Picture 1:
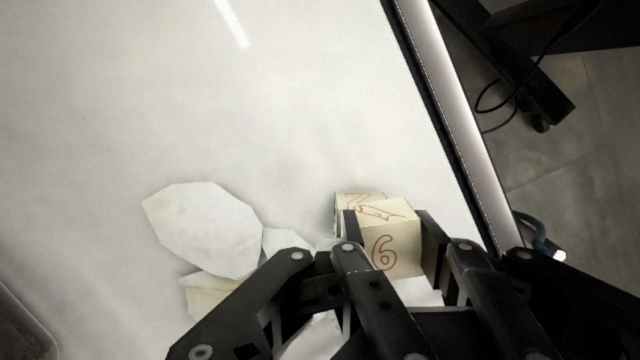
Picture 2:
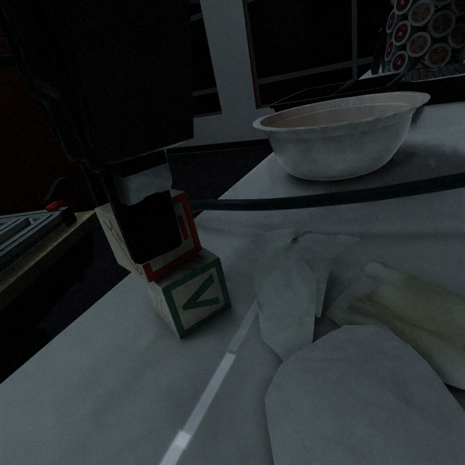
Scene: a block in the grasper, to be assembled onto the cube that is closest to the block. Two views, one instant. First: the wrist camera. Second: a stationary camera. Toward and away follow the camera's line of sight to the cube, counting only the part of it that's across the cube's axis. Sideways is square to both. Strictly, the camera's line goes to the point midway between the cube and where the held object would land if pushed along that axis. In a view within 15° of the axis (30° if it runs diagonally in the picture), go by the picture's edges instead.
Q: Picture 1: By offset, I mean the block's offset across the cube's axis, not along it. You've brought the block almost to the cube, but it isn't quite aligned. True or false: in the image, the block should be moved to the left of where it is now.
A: True
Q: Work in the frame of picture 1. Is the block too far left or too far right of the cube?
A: right
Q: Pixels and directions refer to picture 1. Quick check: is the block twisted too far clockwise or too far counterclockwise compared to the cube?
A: counterclockwise
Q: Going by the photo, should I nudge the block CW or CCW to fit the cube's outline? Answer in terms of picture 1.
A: Nudge it 9° CW.
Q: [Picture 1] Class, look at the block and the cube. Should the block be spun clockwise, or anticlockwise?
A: clockwise
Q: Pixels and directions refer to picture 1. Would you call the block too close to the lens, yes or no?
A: Yes
